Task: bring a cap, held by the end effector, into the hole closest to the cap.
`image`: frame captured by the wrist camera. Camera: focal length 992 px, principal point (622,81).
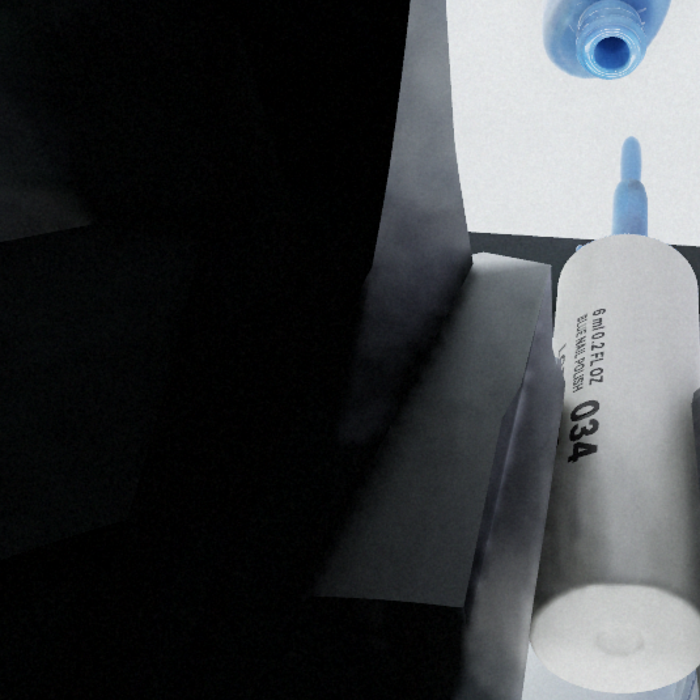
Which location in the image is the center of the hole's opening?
(611,53)

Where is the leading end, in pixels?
(631,139)

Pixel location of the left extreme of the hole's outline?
(594,55)

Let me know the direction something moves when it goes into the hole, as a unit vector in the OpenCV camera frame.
[-0.04, -0.46, 0.89]

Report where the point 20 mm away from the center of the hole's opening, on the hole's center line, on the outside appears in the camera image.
(616,109)

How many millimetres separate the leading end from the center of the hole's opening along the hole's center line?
30 mm

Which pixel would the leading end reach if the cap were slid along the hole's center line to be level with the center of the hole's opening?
(622,53)

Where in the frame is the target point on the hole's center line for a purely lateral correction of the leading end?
(618,140)

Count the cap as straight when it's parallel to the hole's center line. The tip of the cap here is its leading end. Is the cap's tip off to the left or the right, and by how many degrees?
The right, 3.7°

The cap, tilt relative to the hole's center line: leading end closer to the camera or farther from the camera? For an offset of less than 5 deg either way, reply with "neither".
neither

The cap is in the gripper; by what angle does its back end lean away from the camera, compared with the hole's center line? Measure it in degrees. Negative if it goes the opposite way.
0.2
